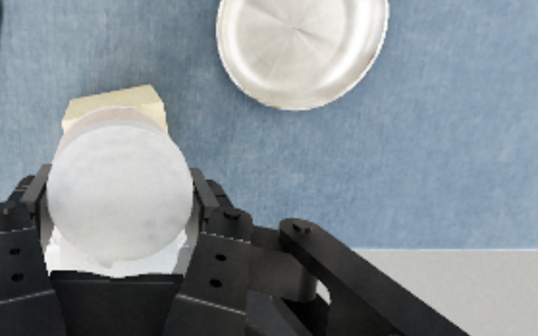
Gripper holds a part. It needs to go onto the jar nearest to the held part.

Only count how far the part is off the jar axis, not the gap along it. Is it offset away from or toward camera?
Toward
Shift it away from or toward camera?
Away
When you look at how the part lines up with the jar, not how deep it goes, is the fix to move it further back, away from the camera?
Yes
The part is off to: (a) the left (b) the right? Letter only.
b
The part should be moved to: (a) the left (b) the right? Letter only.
a
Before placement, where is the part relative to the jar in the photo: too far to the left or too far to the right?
It's too far to the right.
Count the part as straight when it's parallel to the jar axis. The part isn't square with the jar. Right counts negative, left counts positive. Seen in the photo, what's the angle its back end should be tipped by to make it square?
-3°
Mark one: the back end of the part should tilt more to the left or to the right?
right
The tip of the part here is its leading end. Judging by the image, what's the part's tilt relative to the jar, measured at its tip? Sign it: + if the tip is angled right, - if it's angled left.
3°
